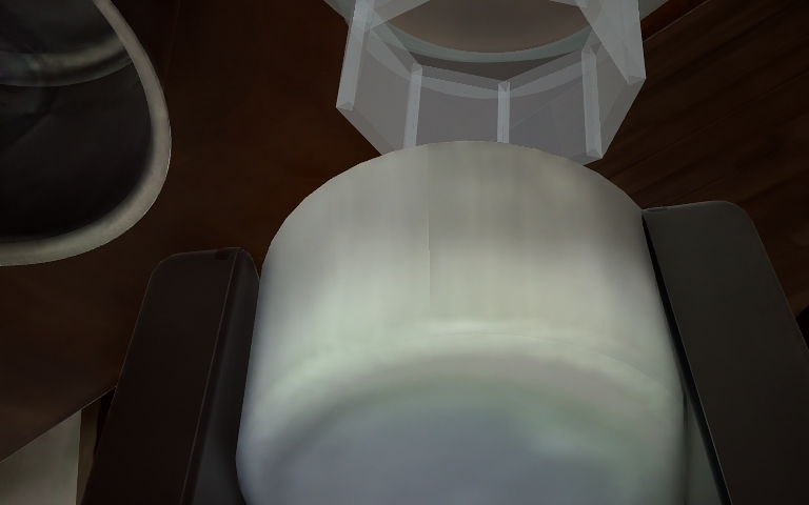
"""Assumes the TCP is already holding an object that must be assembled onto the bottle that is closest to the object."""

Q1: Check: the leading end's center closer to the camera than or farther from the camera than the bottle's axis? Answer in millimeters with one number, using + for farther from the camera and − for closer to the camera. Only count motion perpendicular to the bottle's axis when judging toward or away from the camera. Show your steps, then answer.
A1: Leading end at x=462, y=303, bottle at x=484, y=94
Gap along the axis ≈ 16.6 mm
Pushed straight on, it lands at x=470, y=138
Its miss has a component of 45.1 px farther from the camera
Scale that way ≈ 8.61 px/mm
Offset = 45.1 / 8.61 = 5.2 mm
Answer: +5.2
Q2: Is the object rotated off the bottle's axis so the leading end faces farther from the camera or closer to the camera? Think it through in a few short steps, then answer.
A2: If it were straight, the object would be seen about 57° from end-on
It's seen about 45° from end-on
Its back end leans 57 - 45 = 12° closer to the camera, so its leading end points farther from the camera
Answer: farther
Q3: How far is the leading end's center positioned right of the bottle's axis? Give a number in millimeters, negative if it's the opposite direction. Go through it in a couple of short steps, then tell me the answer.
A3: Leading end at x=462, y=303, bottle at x=484, y=94
Gap along the axis ≈ 16.6 mm
Pushed straight on, it lands at x=470, y=138
Its miss has a component of 12.4 px left
Scale that way ≈ 12.23 px/mm
Offset = 12.4 / 12.23 = 1.0 mm
Answer: -1.0
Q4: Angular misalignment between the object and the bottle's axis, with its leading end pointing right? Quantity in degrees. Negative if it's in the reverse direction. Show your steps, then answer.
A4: Leading end at x=462, y=303
10 mm back along its center line: x=467, y=410
If it were straight, that would be at x=457, y=425
The difference has a component of 10.0 px right
At about 14.92 px/mm, that's 10.0 / 14.92 = 0.7 mm
Its back end leans asin(0.7 / 10) = 4° that way, so its leading end points left
Answer: -4
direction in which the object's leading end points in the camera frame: [0.01, -0.67, 0.74]
